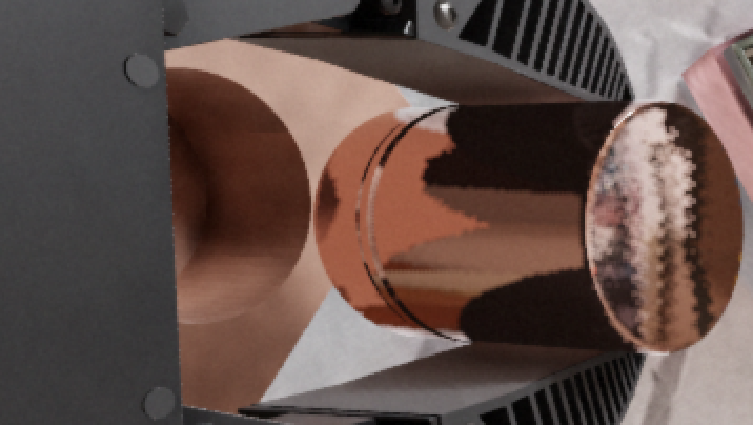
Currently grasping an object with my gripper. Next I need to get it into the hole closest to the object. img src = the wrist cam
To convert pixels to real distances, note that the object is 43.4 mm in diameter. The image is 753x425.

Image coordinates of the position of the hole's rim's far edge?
[311, 203]
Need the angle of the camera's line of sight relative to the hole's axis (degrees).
42
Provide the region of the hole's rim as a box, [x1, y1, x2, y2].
[61, 67, 310, 323]
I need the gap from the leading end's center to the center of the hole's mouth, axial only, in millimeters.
32
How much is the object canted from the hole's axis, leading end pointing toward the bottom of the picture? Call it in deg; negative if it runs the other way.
1
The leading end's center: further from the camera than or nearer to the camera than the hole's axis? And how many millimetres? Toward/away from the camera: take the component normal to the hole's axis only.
14 mm further
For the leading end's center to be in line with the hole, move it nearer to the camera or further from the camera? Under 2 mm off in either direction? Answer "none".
nearer
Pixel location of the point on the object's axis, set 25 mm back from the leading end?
[527, 225]
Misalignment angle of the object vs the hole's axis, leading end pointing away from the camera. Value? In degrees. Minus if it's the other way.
11
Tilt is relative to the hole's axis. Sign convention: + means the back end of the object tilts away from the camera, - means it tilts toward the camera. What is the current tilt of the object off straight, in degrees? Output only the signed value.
-11
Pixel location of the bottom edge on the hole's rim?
[205, 323]
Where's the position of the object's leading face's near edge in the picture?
[309, 220]
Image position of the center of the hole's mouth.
[203, 197]
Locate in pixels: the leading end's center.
[423, 223]
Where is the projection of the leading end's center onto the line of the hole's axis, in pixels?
[364, 204]
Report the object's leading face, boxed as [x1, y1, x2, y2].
[309, 108, 513, 335]
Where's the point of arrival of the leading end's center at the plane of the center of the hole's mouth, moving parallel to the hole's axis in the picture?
[273, 217]
